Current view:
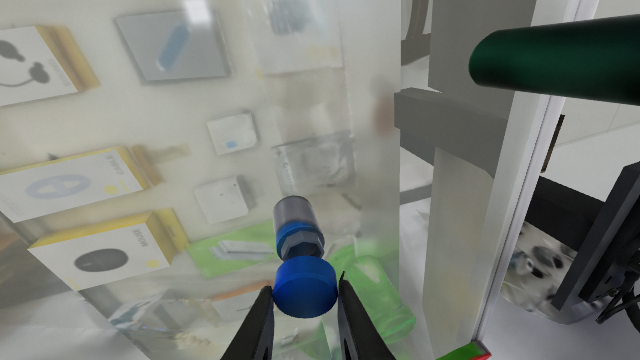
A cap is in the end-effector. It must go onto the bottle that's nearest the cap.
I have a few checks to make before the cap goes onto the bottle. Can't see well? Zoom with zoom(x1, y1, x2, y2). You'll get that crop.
zoom(240, 210, 360, 330)
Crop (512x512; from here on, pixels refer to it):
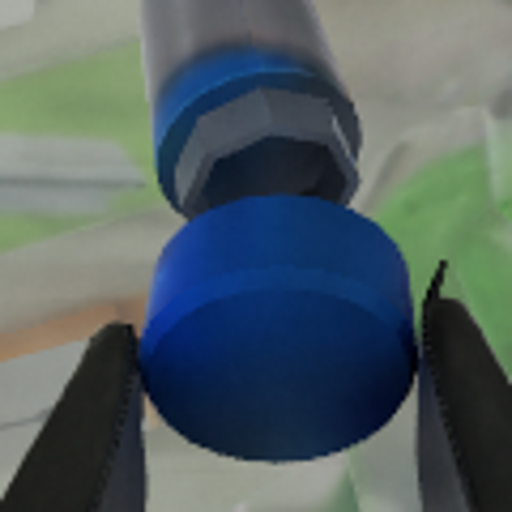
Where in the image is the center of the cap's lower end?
(281, 291)
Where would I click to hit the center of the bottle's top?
(271, 196)
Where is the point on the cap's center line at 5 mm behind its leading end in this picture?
(280, 334)
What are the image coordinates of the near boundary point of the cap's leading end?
(258, 195)
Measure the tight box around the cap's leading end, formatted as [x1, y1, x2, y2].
[149, 194, 410, 378]
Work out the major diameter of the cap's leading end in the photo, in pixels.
261 px
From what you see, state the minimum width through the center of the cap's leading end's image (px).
183 px
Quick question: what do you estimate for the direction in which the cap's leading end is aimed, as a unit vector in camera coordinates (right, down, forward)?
[-0.04, -0.45, 0.89]
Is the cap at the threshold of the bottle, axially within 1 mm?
no
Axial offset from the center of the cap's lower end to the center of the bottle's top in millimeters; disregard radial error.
14.6 mm
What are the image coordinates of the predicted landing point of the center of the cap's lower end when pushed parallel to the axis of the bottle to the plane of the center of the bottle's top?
(256, 186)
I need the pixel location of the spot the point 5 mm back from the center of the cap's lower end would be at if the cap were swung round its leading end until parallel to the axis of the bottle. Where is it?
(291, 333)
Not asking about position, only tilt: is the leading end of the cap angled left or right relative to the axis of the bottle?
right
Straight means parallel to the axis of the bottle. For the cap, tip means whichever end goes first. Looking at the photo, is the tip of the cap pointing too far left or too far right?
It's pointing too far right.
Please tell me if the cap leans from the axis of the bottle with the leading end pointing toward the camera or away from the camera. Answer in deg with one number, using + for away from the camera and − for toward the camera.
+2
